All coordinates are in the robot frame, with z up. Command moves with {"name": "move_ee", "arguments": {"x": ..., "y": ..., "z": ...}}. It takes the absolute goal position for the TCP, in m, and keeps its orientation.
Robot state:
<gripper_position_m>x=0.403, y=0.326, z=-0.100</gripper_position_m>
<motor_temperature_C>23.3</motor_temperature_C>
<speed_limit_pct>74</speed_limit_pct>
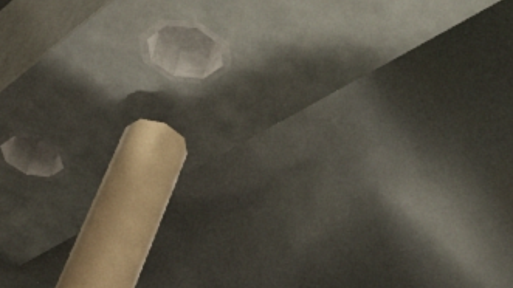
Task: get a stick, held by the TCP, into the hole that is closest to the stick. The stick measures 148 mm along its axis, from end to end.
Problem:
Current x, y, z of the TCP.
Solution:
x=0.403, y=0.326, z=-0.100
